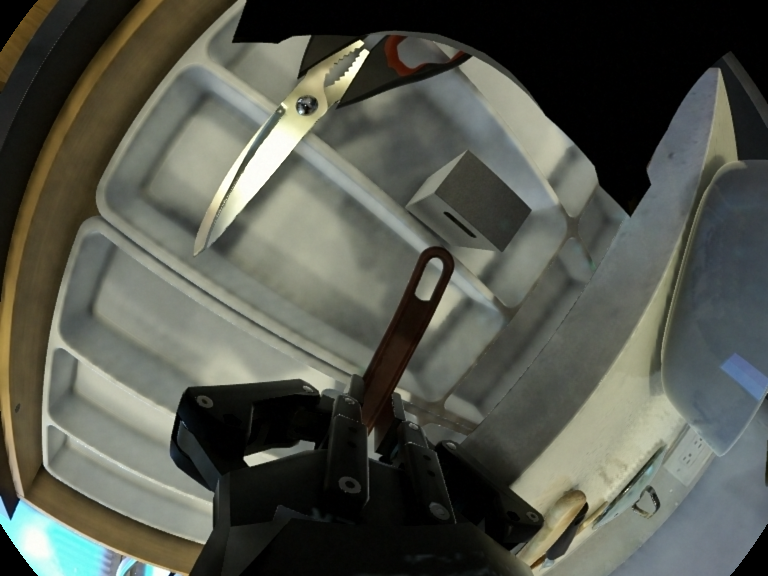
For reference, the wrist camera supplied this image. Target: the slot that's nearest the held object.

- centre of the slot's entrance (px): (460, 224)
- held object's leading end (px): (443, 247)
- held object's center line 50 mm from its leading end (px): (403, 333)
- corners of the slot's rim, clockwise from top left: (441, 212), (447, 210), (478, 238), (471, 237)
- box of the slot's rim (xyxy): [441, 210, 478, 238]
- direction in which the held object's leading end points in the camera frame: [0.42, -0.91, -0.05]
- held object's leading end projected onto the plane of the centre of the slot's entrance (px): (459, 226)
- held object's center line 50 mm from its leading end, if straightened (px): (385, 322)
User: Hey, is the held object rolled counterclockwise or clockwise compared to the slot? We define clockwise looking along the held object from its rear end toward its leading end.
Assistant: counterclockwise
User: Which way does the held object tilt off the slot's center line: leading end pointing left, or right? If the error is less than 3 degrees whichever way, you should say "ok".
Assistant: left
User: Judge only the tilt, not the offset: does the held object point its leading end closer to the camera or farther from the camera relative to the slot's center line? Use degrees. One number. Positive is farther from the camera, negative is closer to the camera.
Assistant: 0.4
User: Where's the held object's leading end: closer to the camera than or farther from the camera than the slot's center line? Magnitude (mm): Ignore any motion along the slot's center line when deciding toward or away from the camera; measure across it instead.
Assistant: Hard to tell from this view: somewhere between 0.0 mm and 10.0 mm farther. I'd look again from closer, or from another side.
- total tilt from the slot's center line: 12.7 degrees
